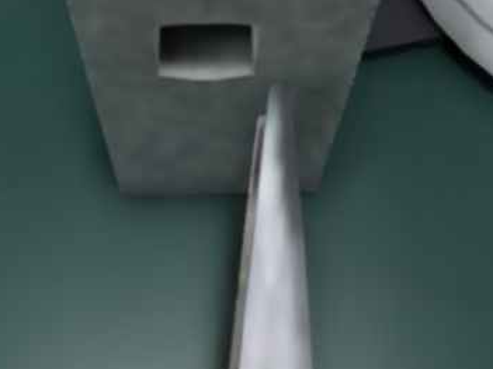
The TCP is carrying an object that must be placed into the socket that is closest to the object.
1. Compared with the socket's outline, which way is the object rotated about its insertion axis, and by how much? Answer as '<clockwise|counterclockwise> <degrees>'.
clockwise 6
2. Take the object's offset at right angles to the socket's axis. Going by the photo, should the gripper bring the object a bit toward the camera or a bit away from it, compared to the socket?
A bit toward the camera, 5 mm.
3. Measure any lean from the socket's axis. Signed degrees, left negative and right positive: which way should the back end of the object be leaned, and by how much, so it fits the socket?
+4°
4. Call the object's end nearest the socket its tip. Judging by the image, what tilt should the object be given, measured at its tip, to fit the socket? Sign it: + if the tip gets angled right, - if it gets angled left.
-4°
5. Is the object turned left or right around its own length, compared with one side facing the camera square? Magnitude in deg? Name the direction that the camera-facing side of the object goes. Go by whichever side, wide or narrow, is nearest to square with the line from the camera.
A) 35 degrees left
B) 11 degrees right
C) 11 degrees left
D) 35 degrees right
B
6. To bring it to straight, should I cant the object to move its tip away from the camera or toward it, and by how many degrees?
Tip away from the camera, 4°
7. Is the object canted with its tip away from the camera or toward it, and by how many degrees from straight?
Tip toward the camera, 4°
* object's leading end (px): x=273, y=103
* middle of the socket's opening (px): x=206, y=53
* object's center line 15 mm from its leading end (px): x=270, y=267
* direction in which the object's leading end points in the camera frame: [0.03, -0.96, 0.28]
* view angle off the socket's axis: 53 degrees
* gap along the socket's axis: 2 mm
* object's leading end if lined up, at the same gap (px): x=206, y=76
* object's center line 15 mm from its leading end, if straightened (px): x=283, y=262
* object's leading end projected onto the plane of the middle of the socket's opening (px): x=271, y=81
